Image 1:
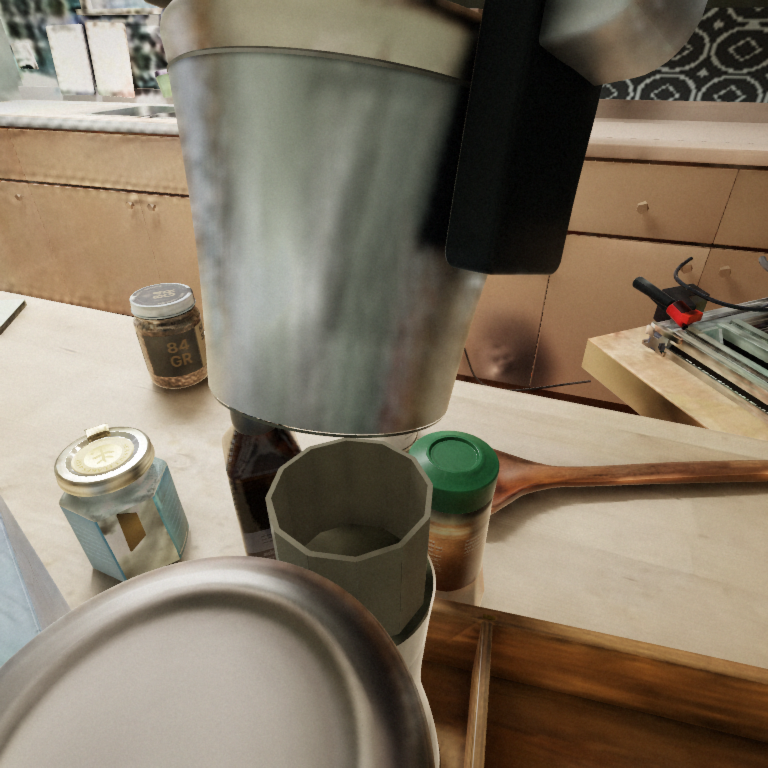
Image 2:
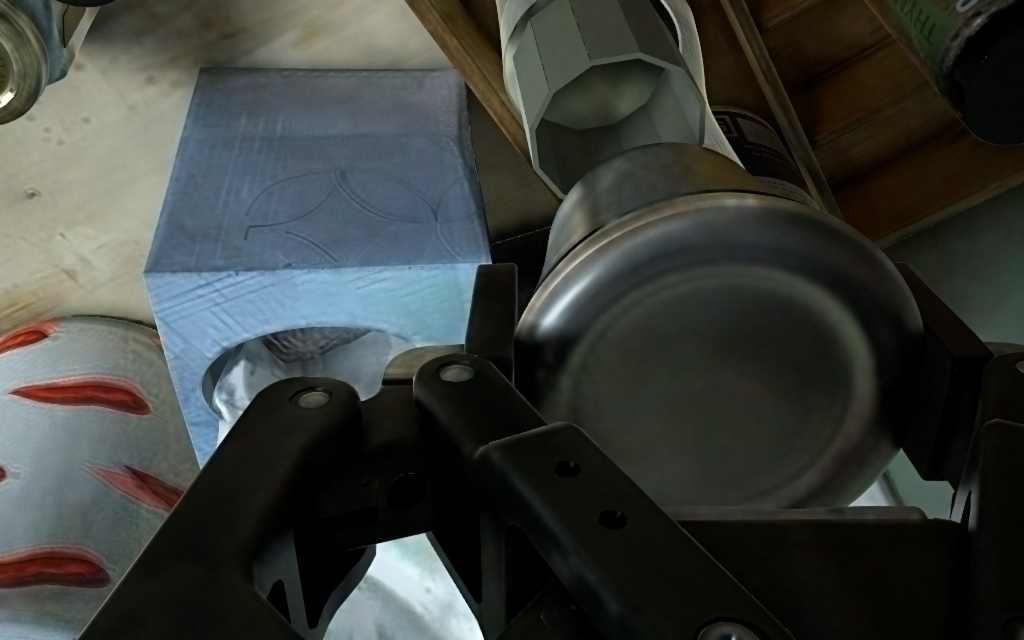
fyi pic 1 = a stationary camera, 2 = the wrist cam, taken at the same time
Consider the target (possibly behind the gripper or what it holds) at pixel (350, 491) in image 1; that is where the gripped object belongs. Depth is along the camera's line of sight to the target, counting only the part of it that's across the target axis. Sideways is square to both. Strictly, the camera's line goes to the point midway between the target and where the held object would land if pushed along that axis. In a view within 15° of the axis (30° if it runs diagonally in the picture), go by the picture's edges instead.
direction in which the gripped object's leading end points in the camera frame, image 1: [-0.13, 0.95, 0.29]
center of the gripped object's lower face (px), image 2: (661, 252)
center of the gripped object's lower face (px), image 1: (330, 390)
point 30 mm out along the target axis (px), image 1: (345, 396)
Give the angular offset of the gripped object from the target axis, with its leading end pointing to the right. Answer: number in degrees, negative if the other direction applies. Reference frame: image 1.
-9
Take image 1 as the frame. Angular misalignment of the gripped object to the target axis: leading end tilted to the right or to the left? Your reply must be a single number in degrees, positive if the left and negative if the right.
9
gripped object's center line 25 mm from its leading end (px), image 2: (679, 302)
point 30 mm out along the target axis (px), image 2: (645, 212)
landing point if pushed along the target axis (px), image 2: (627, 158)
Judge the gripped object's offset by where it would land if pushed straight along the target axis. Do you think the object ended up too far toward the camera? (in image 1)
Yes
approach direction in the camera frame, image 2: [-0.11, -0.69, 0.72]
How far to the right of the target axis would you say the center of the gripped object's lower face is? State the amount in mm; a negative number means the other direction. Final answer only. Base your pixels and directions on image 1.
-3
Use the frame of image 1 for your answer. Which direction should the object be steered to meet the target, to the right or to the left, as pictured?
It should be steered to the right.
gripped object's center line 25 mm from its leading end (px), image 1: (344, 268)
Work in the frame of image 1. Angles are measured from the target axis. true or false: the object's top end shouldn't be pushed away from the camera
true
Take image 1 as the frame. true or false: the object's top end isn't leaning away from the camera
false
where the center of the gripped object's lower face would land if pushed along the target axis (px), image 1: (339, 510)
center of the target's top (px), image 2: (618, 136)
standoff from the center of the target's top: 36 mm
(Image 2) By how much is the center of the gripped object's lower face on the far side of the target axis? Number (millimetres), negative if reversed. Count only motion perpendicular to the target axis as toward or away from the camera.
7
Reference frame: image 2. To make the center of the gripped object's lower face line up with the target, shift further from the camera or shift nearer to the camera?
nearer
